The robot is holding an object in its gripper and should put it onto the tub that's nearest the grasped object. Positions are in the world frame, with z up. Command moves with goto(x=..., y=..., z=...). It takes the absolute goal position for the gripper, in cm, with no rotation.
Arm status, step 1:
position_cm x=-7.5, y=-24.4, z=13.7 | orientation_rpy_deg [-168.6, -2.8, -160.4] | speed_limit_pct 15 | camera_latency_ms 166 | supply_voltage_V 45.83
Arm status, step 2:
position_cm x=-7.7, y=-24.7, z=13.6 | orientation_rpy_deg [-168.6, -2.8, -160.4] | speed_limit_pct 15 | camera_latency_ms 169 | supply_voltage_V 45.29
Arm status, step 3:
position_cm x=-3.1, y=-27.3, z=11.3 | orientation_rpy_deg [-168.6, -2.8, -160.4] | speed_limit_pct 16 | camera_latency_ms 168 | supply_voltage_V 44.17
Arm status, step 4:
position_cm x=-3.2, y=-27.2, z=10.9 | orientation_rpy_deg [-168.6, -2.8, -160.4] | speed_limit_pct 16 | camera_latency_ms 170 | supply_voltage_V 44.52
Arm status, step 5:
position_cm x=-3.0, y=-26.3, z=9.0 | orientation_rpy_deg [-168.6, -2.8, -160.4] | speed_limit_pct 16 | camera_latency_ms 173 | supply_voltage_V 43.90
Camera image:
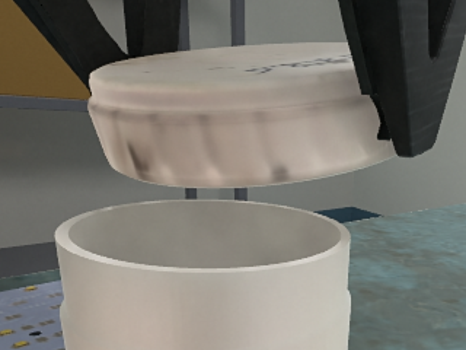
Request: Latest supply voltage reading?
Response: 43.90 V

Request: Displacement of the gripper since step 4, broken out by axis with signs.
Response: x=0.2, y=0.9, z=-1.9
